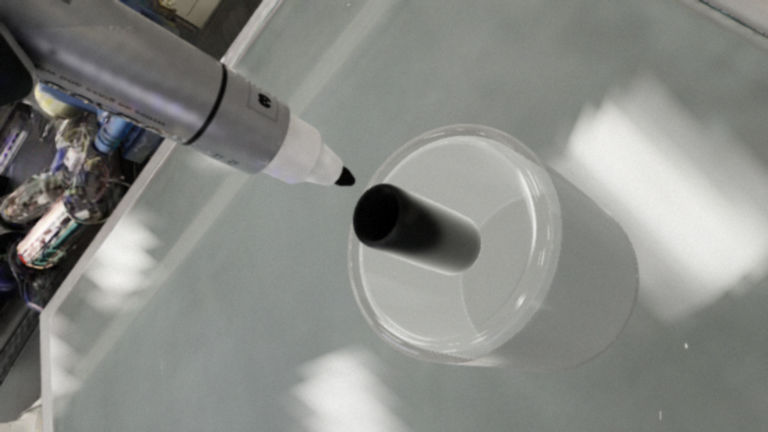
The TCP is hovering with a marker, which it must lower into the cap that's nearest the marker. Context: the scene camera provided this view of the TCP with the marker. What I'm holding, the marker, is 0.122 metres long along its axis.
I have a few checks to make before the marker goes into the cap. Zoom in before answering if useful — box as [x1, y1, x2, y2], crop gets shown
[210, 100, 420, 310]
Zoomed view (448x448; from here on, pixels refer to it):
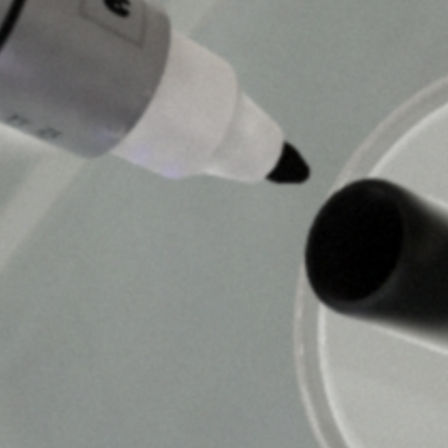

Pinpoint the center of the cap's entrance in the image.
(355, 243)

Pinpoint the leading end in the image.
(306, 175)

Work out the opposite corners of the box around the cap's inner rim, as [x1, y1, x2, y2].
[311, 187, 403, 301]

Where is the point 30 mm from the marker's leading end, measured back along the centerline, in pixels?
(58, 47)

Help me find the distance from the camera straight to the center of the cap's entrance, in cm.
11.8 cm

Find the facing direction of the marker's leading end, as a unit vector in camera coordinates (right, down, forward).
[0.66, 0.32, 0.68]

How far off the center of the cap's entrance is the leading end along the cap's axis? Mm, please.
12 mm

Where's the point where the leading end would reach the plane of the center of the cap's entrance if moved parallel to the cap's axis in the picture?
(374, 206)

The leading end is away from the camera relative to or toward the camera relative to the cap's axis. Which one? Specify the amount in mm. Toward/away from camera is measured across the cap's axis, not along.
0 mm

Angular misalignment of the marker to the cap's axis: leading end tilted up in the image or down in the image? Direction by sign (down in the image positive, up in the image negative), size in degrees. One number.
3

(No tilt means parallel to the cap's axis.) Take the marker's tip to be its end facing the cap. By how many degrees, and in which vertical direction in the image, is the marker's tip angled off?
3° down

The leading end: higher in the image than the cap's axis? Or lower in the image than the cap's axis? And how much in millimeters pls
higher, 5 mm

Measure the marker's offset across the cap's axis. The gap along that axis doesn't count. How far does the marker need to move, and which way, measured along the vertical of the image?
5 mm toward the bottom

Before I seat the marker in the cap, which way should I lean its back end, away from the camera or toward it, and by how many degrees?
Toward the camera, by 6 degrees.

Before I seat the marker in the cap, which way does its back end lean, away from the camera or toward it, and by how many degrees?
Away from the camera, by 6 degrees.

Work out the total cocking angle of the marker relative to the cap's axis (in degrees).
6°
